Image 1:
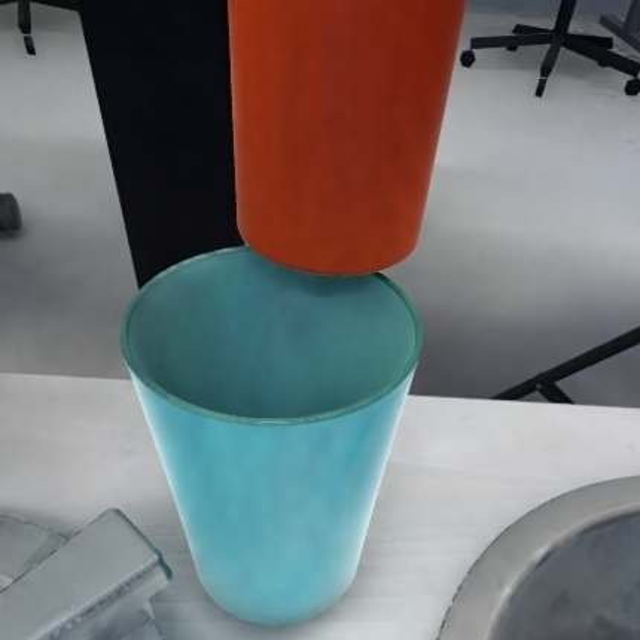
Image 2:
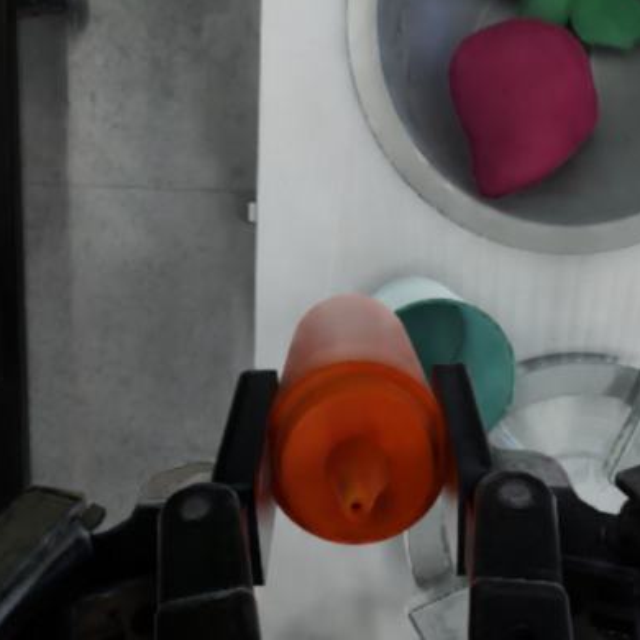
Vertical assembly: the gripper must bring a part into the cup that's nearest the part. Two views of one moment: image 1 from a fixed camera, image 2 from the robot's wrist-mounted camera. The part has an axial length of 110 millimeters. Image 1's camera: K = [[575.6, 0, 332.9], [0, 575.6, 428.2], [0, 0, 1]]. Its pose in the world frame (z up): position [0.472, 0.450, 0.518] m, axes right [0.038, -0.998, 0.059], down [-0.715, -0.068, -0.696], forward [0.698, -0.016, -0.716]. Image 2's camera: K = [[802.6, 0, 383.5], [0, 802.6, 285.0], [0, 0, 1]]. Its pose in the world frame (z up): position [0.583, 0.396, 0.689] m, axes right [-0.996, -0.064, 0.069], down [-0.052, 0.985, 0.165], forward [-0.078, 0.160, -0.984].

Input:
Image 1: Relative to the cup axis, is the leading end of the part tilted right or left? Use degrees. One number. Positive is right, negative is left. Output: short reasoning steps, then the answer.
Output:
Leading end at (328, 232)
30 mm back along its center line: (343, 44)
If it were straight, that would be at (339, 44)
The difference has a component of 4.4 px right
At about 6.63 px/mm, that's 4.4 / 6.63 = 0.7 mm
Its tail end leans asin(0.7 / 30) = 1° that way, so its leading end points left
Answer: -1

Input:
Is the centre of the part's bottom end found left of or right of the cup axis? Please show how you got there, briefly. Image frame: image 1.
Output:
Leading end at (328, 232), cup at (275, 318)
Gap along the axis ≈ 1.9 mm
Pushed straight in, it lands at (327, 241)
Its miss has a component of 50.6 px right
Scale that way ≈ 5.74 px/mm
Offset = 50.6 / 5.74 = 8.8 mm
Answer: right

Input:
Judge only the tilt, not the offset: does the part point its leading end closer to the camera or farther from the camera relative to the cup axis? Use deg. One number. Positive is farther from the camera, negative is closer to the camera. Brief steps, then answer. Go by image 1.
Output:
If it were straight, the part would be seen about 63° from end-on
It's seen about 64° from end-on
Its tail end leans 64 - 63 = 1° farther from the camera, so its leading end points closer to the camera
Answer: -1

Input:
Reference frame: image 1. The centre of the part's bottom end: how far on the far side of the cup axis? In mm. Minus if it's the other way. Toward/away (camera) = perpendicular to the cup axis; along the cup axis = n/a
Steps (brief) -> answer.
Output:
Image 1: leading end at (328, 232), cup at (275, 318)
Image 2: leading end at (350, 351), cup at (437, 378)
Let g be the gap along the axis, d the offset away from image 1's camera, and s the offset to the right in image 1
s ≈ 8.8 mm
In image 1 it looks 15.9 mm out along the axis: 0.82 g + 0.57 d - 0.03 s = 15.9
In image 2 it looks -19.1 mm across the axis (right is positive): -0.9 d + 0.43 s = -19.1
Solving: g = 2.0 mm, d = 25.4 mm
Answer: 25.4

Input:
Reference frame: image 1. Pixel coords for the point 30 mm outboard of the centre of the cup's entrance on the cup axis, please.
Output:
(271, 112)

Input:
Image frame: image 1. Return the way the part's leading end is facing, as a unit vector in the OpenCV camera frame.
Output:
[-0.08, 0.70, 0.70]

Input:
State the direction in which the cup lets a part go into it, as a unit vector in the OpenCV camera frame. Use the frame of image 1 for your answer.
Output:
[-0.06, 0.70, 0.72]

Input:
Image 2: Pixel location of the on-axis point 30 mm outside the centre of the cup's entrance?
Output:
(453, 410)

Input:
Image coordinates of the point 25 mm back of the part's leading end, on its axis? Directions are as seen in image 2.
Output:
(351, 373)

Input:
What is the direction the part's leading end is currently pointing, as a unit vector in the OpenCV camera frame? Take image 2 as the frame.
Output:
[-0.06, -0.14, 0.99]

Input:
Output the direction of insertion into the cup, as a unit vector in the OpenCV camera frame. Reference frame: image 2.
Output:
[-0.07, -0.16, 0.98]

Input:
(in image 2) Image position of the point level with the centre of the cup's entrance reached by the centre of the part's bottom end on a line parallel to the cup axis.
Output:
(350, 349)
